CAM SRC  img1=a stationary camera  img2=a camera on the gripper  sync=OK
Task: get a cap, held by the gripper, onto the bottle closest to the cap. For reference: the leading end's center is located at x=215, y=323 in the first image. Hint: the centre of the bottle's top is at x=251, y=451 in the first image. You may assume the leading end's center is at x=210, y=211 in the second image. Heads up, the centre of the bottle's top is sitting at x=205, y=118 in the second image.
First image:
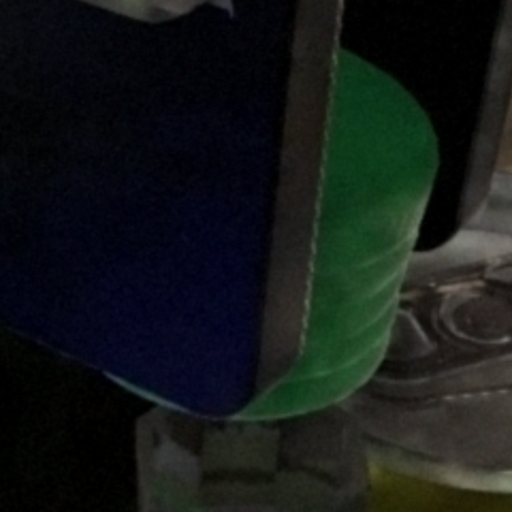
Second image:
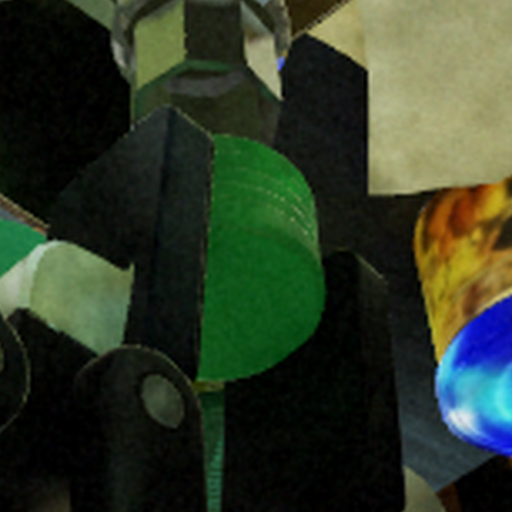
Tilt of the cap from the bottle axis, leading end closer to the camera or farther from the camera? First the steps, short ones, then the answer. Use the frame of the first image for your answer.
If it were straight, the cap would be seen about 53° from end-on
It's seen about 55° from end-on
Its rear end leans 55 - 53 = 2° farther from the camera, so its leading end points closer to the camera
So: closer
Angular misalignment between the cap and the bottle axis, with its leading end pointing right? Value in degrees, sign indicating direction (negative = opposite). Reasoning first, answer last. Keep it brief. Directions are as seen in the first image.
Leading end at x=215, y=323
10 mm back along its center line: x=239, y=207
If it were straight, that would be at x=220, y=207
The difference has a component of 18.4 px right
At about 14.1 px/mm, that's 18.4 / 14.1 = 1.3 mm
Its rear end leans asin(1.3 / 10) = 7° that way, so its leading end points left
So: -7
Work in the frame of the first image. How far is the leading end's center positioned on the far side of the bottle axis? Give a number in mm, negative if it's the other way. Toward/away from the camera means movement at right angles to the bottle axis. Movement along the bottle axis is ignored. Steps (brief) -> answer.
The first image: leading end at x=215, y=323, bottle at x=251, y=451
The second image: leading end at x=210, y=211, bottle at x=205, y=118
Let g be the gap along the axis, d the offset away from the first image's camera, and s the offset to the right in the first image
s ≈ -3.6 mm
In the first image it looks 9.4 mm out along the axis: 0.74 g + 0.67 d + 0.01 s = 9.4
In the second image it looks -0.2 mm across the axis (right is positive): -0.95 d + 0.3 s = -0.2
Solving: g = 13.6 mm, d = -0.9 mm
So: -0.9
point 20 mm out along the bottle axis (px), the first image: x=268, y=246
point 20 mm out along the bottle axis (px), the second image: x=213, y=228
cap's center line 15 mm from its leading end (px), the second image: x=215, y=290
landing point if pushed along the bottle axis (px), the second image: x=205, y=139
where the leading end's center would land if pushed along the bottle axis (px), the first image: x=208, y=455
